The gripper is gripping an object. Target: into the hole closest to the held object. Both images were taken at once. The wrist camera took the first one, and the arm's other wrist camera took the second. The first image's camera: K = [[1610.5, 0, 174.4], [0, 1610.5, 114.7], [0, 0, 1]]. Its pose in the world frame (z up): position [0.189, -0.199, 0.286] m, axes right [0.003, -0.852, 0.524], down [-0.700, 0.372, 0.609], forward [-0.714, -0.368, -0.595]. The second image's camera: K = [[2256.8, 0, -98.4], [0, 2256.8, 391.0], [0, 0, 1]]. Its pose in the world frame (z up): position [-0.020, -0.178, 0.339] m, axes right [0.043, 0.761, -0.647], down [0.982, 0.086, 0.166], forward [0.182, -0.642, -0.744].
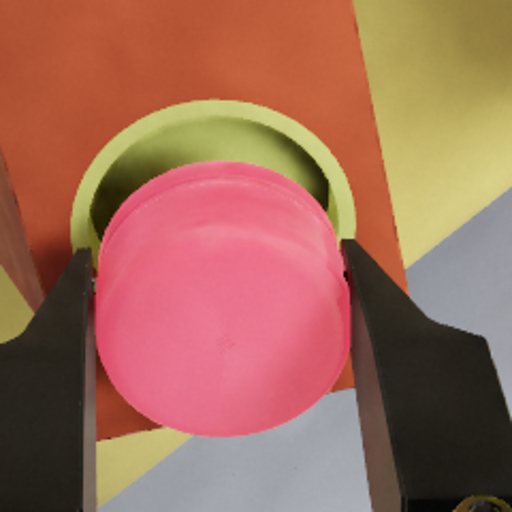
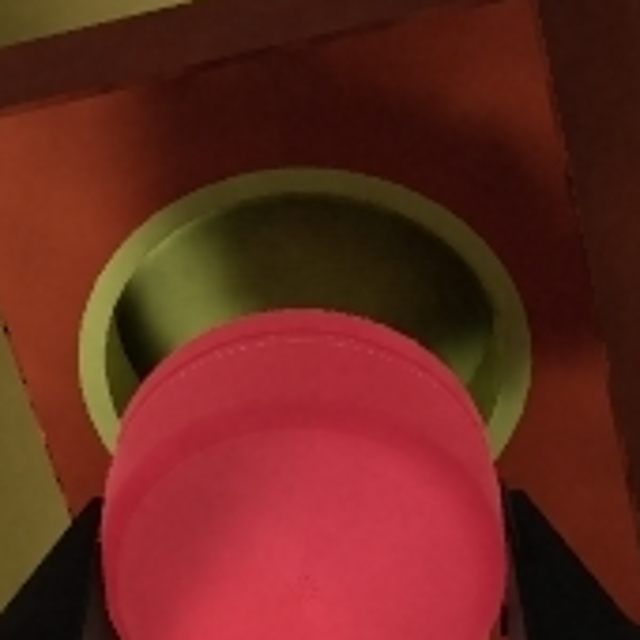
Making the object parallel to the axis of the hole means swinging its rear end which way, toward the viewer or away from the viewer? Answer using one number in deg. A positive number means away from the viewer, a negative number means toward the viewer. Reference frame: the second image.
4
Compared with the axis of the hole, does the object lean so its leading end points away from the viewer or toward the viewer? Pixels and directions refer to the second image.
Away
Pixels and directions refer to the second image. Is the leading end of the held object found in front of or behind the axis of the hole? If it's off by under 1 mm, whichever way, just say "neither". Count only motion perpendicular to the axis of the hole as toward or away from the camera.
Behind
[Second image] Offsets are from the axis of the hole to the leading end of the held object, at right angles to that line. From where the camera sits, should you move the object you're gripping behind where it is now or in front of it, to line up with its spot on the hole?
In front
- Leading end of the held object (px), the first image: [218, 264]
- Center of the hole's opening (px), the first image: [213, 231]
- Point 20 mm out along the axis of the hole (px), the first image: [221, 303]
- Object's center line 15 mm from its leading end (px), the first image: [224, 330]
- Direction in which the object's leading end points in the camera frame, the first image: [-0.03, -0.46, 0.89]
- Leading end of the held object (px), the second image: [300, 473]
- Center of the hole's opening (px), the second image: [300, 366]
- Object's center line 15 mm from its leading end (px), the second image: [299, 569]
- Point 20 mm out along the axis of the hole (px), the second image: [298, 495]
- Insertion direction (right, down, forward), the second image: [0.16, -0.54, 0.83]
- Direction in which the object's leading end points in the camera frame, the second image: [0.16, -0.48, 0.86]
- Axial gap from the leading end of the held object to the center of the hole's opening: 1.36 cm
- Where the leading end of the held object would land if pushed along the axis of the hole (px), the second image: [301, 387]
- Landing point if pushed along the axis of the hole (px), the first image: [213, 217]
